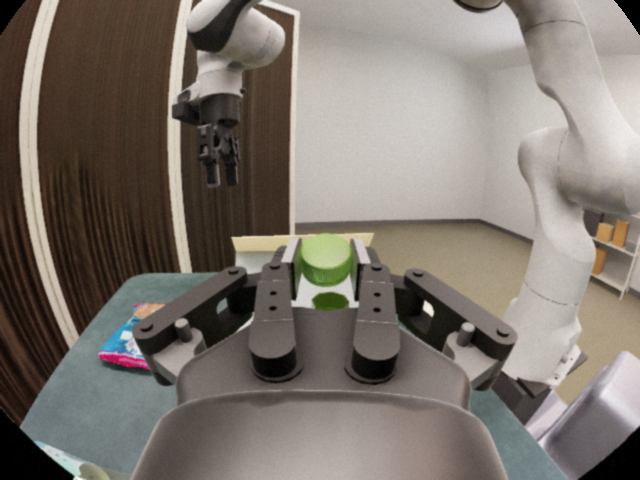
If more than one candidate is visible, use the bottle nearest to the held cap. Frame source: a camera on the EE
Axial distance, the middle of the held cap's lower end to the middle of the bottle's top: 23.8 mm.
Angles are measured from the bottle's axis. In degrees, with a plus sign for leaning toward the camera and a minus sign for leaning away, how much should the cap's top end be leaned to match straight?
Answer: -25.0°
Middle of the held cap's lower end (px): [325, 267]
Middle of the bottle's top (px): [330, 300]
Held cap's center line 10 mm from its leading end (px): [325, 256]
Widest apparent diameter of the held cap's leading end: 49 px
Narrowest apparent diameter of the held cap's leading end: 37 px
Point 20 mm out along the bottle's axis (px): [331, 273]
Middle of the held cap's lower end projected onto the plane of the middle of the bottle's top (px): [324, 300]
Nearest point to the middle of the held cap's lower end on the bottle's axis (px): [332, 267]
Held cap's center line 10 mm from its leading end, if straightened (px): [326, 252]
